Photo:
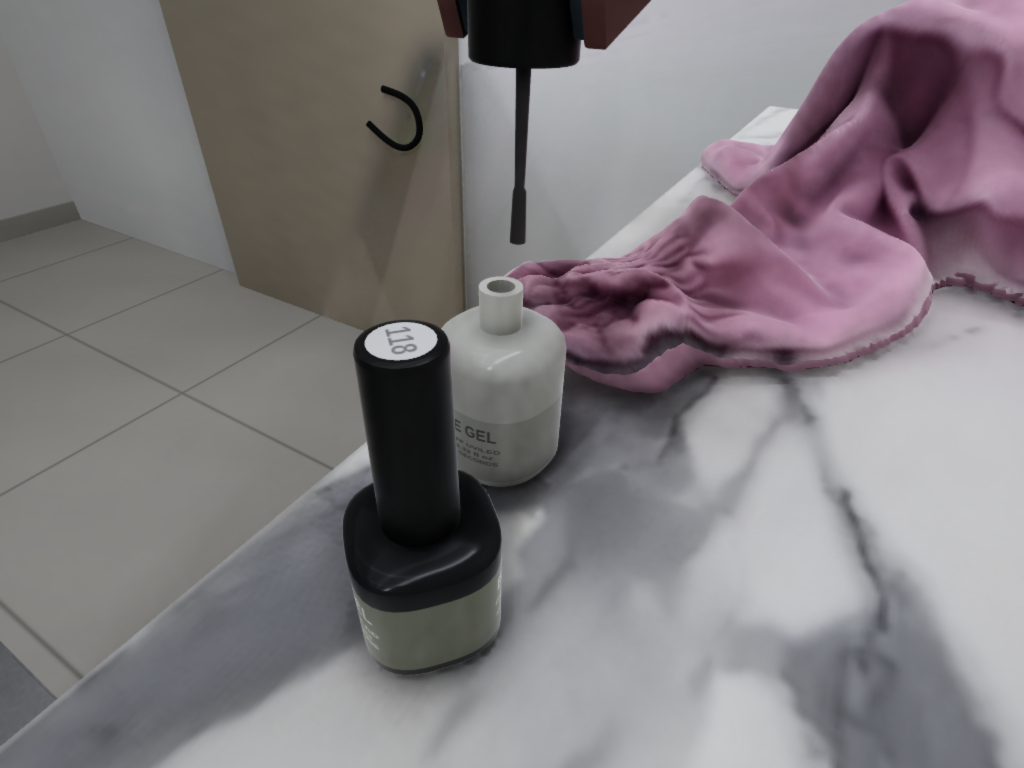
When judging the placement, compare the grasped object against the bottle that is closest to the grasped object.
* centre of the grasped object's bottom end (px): (517, 241)
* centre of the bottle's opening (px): (501, 286)
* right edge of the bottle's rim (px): (515, 286)
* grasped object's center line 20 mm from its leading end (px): (520, 154)
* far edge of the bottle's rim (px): (501, 279)
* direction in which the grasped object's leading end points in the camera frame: [-0.03, 0.81, 0.59]
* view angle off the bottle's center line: 63°
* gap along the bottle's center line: 11 mm
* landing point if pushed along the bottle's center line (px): (516, 284)
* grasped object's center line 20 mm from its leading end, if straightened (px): (520, 154)
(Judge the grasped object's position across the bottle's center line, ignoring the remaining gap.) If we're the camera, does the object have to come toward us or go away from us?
toward us
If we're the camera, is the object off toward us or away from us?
away from us
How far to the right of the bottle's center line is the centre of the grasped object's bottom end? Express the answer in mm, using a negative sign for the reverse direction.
4
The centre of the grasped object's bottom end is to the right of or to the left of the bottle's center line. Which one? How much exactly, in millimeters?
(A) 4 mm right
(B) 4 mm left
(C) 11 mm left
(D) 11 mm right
A
